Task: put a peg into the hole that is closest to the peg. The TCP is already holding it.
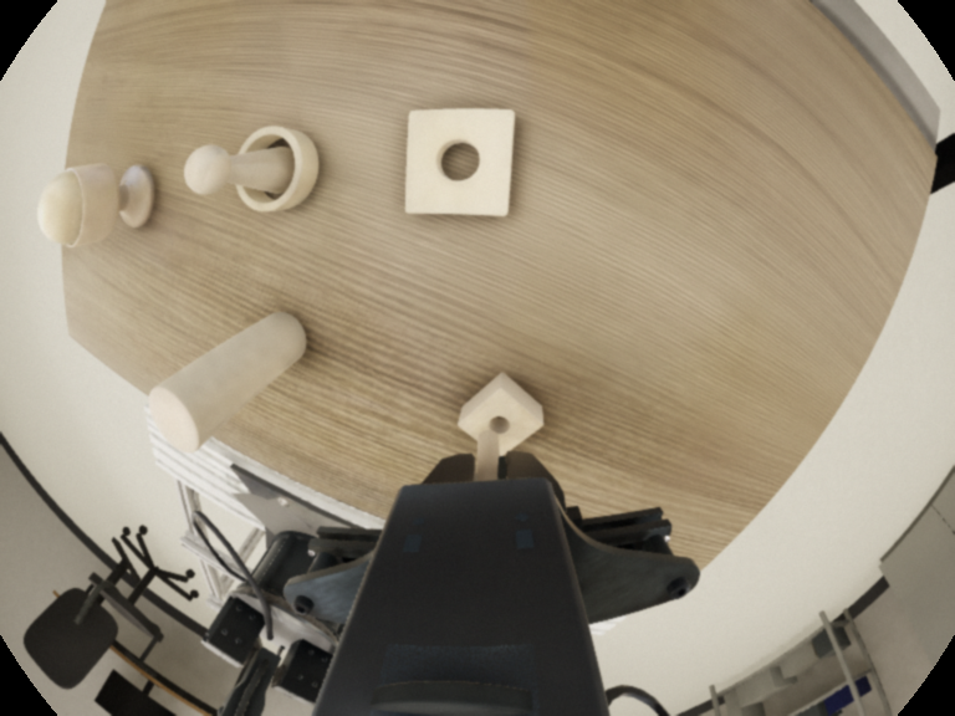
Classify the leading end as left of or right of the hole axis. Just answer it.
left
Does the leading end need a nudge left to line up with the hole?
no
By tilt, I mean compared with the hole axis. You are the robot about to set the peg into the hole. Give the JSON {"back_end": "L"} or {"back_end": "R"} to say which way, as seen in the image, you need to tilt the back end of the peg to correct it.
{"back_end": "L"}
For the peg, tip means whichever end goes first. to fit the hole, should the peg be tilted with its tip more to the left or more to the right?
right
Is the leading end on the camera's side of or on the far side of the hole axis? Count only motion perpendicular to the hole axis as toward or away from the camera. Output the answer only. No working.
camera's side
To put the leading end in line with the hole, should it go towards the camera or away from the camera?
away
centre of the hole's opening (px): (499, 425)
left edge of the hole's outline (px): (489, 424)
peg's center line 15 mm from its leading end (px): (488, 459)
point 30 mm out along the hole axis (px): (495, 466)
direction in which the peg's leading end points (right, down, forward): [0.01, -0.40, 0.92]
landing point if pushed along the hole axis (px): (491, 413)
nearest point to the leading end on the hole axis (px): (496, 450)
